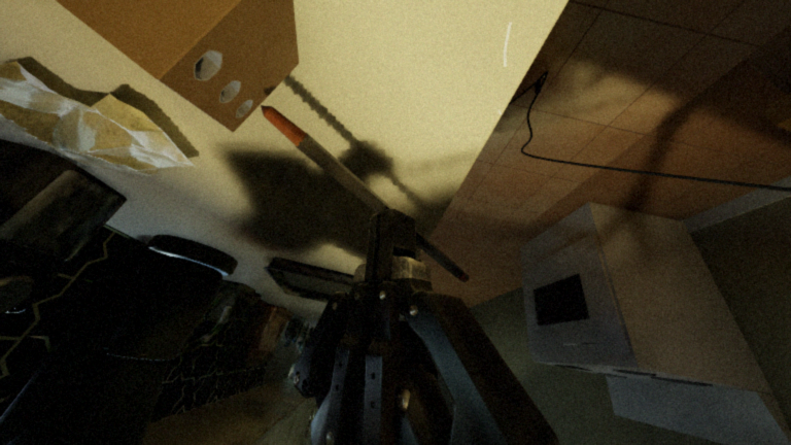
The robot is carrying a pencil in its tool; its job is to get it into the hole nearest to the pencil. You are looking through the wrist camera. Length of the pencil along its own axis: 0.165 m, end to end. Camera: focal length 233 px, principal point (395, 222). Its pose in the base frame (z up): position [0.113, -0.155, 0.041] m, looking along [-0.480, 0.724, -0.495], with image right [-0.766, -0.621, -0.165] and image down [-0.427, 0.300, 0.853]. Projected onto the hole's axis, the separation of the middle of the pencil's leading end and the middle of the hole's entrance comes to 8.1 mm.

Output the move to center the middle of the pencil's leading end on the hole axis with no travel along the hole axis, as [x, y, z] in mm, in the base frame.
[1.2, -0.8, 5.0]

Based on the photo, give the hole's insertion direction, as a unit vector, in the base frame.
[0.97, 0.00, -0.24]

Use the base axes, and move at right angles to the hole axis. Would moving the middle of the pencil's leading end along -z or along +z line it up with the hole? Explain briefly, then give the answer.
Move toward the bottom of the picture ≈ 3.5 mm, along [0.18, 0.62, 0.76]
Move to the far side ≈ -3.8 mm, along [-0.15, 0.78, -0.60]
z: 3.5 × 0.76 + -3.8 × -0.6 = 4.9 mm
=> +z

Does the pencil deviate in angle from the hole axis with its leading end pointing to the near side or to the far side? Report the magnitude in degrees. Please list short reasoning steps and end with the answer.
If it were straight, the pencil would be seen about 73° from end-on
It's seen about 86° from end-on
Its rear end leans 86 - 73 = 13° to the far side, so its leading end points to the near side
=> Near side, 13 degrees

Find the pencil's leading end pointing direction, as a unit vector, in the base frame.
[0.98, -0.16, -0.08]

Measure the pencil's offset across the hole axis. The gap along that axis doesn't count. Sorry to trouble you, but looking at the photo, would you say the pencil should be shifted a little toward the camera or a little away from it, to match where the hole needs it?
toward

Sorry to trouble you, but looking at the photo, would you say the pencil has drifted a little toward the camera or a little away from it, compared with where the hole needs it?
away
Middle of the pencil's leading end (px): (260, 105)
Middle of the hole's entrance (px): (230, 92)
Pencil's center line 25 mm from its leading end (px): (314, 150)
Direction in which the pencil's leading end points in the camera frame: [-0.64, -0.54, -0.55]
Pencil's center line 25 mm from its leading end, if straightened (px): (314, 152)
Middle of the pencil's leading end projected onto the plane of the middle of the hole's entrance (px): (240, 88)
